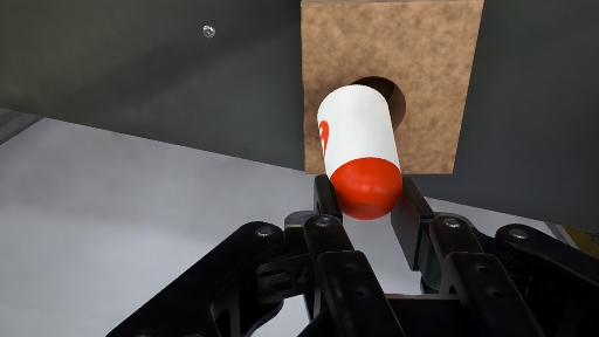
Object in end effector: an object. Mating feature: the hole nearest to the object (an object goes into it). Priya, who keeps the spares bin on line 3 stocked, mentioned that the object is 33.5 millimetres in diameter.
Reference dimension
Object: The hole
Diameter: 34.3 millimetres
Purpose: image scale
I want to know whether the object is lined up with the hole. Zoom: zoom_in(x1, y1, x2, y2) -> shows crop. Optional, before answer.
zoom_in(230, 20, 460, 250)
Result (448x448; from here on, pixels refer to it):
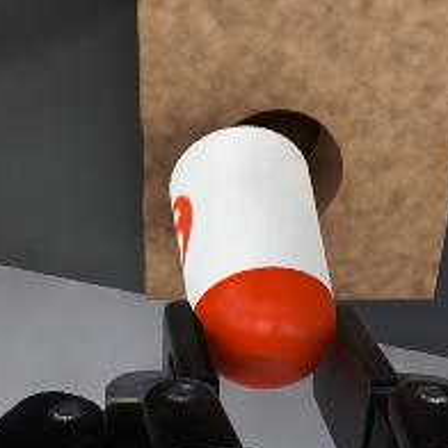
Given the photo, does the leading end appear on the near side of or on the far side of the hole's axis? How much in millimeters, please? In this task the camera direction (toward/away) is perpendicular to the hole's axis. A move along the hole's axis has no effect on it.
Near side, 5 mm
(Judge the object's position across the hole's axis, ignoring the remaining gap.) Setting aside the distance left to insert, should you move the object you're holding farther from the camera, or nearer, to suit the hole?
Farther
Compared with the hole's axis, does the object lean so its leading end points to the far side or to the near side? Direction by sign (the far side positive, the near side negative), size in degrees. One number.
-15.3
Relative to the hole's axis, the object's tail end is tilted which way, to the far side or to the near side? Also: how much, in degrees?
Far side, 15.3°
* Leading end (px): (237, 178)
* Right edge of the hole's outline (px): (342, 158)
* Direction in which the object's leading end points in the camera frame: [-0.02, -0.71, 0.70]
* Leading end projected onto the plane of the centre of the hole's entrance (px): (235, 164)
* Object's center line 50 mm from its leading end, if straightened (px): (255, 279)
